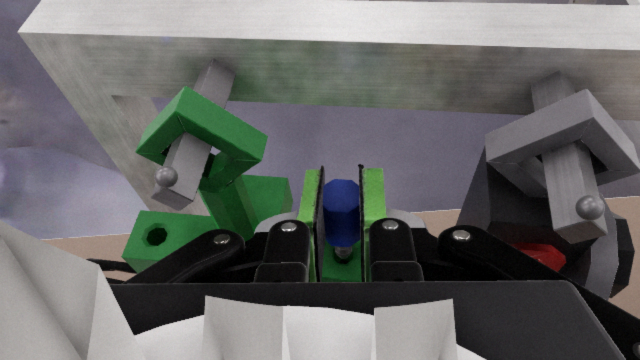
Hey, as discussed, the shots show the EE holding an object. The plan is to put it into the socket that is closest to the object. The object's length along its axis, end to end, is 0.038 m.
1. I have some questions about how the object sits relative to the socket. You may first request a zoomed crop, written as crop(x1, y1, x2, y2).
crop(290, 210, 390, 310)
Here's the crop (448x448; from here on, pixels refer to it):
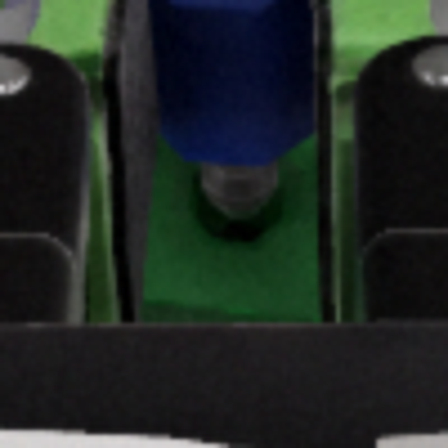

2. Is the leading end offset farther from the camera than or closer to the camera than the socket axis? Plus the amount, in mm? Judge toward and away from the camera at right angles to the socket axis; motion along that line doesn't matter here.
Closer, 2.8 mm

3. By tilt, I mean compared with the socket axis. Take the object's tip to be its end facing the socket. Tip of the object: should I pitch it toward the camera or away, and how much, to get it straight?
Away, 8.9°
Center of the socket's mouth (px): (236, 189)
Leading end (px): (240, 203)
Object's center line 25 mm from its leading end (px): (232, 34)
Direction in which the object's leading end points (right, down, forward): [0.06, 0.68, 0.73]
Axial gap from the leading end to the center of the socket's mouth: 3.0 mm
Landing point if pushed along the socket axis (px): (241, 217)
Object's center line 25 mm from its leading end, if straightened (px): (230, 73)
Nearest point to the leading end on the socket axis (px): (235, 176)
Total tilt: 9.0 degrees
